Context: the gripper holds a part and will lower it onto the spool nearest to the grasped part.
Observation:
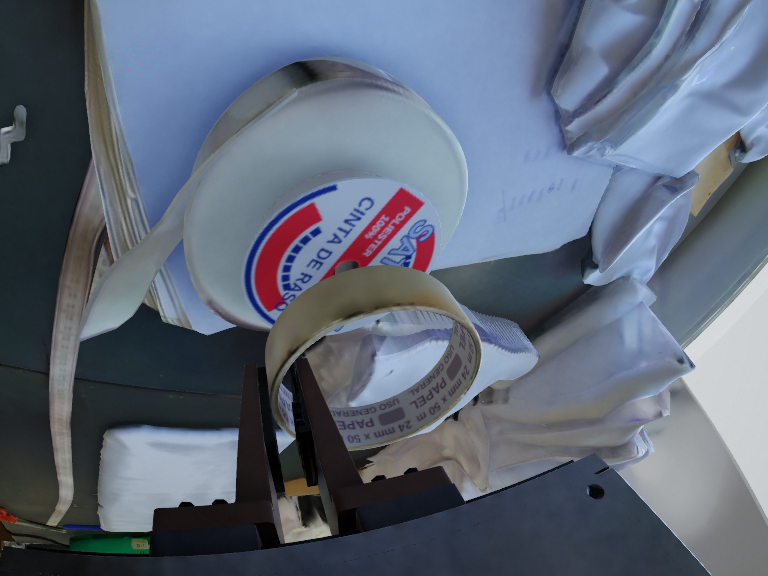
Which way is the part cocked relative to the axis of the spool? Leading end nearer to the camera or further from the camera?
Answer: further
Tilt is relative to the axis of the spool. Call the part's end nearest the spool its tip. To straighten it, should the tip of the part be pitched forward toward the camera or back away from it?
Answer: The tip should be pitched forward toward the camera.
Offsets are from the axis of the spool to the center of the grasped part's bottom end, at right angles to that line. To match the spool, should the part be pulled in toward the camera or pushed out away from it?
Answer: Pulled in
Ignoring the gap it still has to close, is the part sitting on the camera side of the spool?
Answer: No
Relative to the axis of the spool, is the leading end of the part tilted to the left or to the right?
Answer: right
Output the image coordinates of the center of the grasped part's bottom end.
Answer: (366, 349)
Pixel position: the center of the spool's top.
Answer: (347, 270)
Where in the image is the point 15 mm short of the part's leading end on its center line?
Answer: (376, 377)
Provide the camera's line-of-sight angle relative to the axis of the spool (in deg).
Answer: 49
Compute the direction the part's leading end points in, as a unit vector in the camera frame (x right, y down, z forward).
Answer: [-0.29, -0.58, 0.76]
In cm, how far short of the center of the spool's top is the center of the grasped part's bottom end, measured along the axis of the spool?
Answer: 2.05 cm
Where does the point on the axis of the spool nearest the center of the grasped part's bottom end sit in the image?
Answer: (366, 311)
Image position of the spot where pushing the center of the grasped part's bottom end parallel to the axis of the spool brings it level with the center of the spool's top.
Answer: (349, 311)
